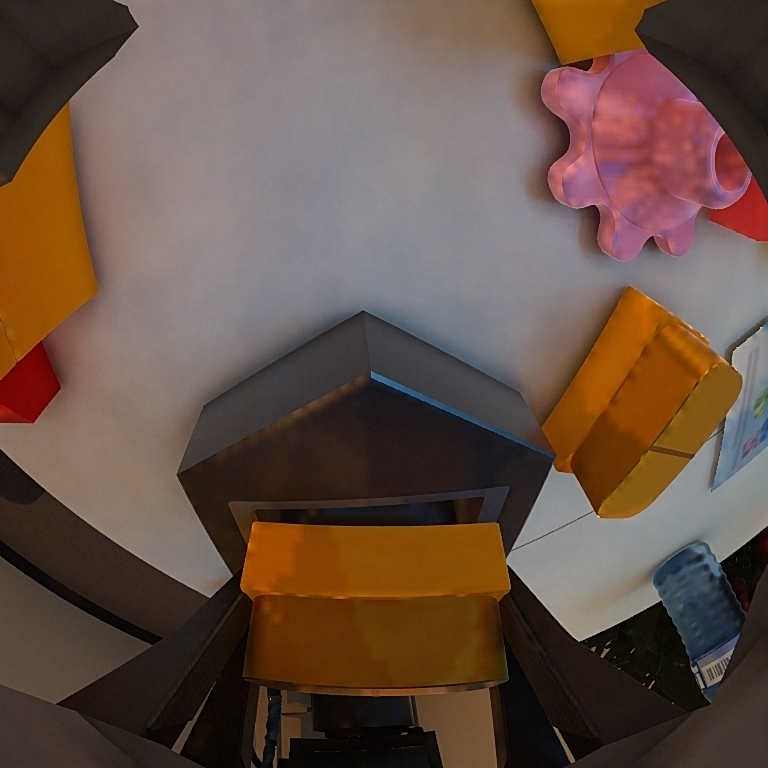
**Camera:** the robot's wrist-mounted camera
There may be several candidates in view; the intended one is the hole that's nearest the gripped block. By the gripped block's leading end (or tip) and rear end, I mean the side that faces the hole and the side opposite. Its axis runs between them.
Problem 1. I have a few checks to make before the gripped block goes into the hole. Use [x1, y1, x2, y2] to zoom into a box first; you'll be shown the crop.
[130, 308, 590, 768]
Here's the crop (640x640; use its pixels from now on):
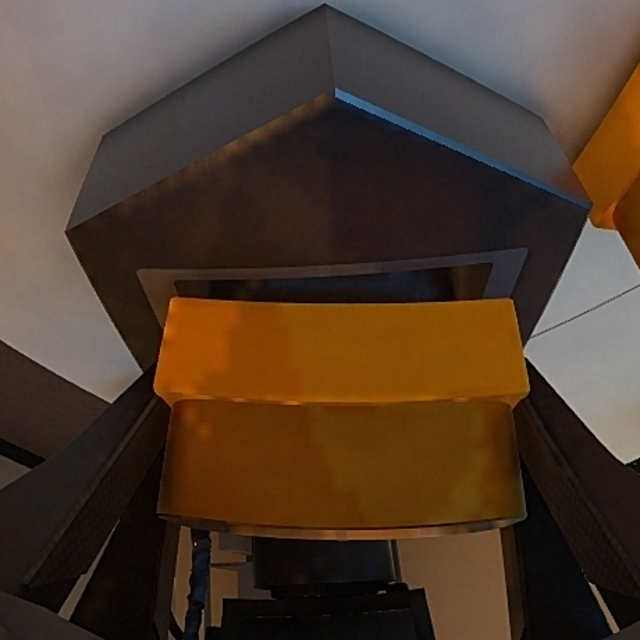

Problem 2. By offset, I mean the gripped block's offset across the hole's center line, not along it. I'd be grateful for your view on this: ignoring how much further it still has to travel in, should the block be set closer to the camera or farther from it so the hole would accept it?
farther

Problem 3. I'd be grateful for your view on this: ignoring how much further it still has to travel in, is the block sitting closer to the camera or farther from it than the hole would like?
closer

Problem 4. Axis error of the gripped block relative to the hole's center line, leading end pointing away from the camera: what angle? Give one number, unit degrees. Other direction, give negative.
-4.7

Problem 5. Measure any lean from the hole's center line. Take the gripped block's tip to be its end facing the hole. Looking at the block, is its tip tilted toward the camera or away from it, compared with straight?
toward

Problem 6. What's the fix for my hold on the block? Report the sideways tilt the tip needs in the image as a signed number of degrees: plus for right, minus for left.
-5.4°

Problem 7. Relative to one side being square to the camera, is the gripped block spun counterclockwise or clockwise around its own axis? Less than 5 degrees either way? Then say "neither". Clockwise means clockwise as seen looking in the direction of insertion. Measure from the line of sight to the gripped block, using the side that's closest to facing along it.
neither

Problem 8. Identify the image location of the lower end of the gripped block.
(342, 339)

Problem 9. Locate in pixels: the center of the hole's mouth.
(336, 319)

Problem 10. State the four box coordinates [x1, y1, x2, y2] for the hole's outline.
[172, 261, 494, 357]

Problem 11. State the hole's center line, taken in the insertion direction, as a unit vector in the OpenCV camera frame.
[-0.10, -0.57, 0.81]

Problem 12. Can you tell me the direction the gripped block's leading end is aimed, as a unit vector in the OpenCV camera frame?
[-0.01, -0.64, 0.77]

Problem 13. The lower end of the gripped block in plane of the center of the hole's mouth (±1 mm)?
no

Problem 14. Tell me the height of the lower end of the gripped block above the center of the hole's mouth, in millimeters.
7.3

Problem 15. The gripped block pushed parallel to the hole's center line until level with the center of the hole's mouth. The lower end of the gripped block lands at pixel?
(339, 309)

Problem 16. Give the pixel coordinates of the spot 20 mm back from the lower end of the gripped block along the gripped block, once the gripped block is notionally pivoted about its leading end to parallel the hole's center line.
(351, 431)
